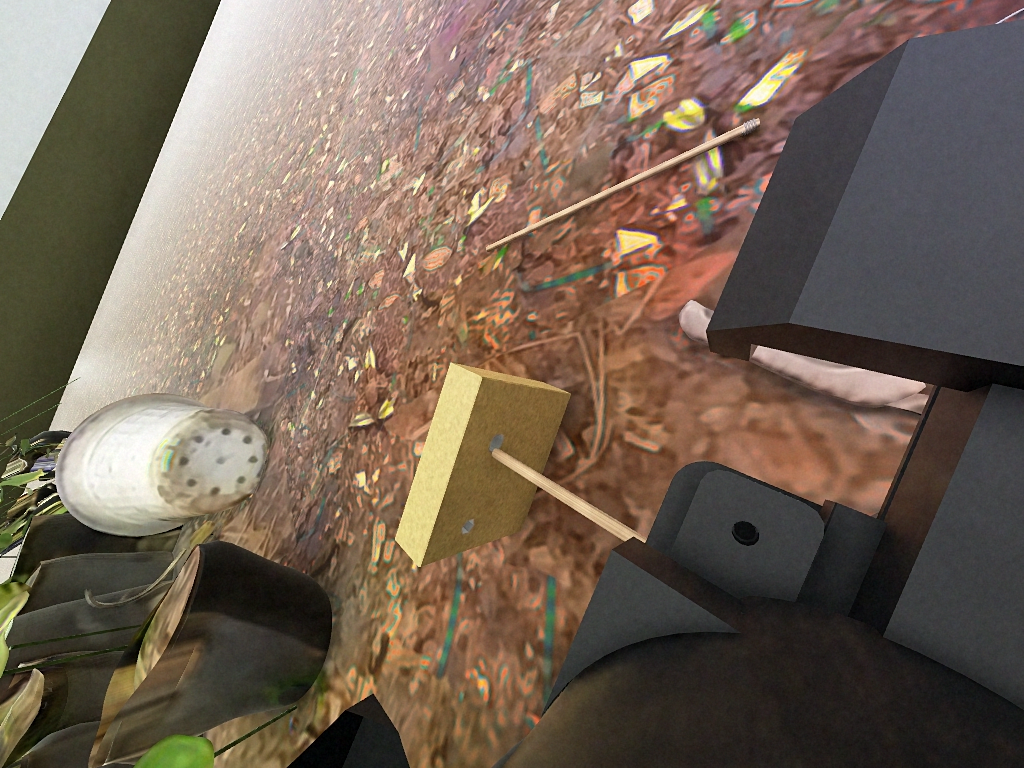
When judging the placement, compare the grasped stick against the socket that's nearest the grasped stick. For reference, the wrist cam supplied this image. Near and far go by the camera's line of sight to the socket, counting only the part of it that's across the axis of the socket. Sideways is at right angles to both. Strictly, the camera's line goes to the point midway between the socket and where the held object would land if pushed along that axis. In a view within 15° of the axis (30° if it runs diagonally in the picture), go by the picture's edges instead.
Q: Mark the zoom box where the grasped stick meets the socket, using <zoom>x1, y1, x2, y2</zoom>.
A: <zoom>450, 410, 550, 510</zoom>
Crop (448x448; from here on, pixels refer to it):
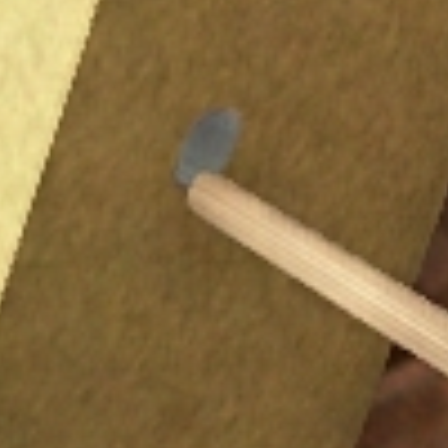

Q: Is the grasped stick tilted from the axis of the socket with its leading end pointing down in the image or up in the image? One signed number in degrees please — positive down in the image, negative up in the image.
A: 0.6

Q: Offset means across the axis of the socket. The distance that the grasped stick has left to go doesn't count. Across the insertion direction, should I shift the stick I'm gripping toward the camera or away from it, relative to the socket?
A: I should shift it away from the camera.

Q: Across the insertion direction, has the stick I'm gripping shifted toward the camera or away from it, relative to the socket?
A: It has shifted toward the camera.

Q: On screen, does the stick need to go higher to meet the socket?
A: Yes

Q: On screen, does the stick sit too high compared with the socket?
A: No

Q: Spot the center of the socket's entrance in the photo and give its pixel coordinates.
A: x=207, y=149

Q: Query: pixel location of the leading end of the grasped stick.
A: x=200, y=189

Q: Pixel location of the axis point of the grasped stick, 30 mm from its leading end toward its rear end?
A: x=400, y=313

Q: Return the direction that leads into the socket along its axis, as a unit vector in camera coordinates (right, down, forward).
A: [-0.72, -0.32, 0.62]

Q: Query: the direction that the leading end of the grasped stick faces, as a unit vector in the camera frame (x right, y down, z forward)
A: [-0.72, -0.31, 0.62]

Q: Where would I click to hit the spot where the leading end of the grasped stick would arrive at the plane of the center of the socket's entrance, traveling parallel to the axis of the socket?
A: x=177, y=174

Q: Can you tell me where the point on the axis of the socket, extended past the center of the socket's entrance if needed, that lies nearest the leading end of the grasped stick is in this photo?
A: x=230, y=163

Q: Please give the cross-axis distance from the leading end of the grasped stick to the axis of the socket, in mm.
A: 5.0 mm

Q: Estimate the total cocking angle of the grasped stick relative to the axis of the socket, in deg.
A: 0.7 deg
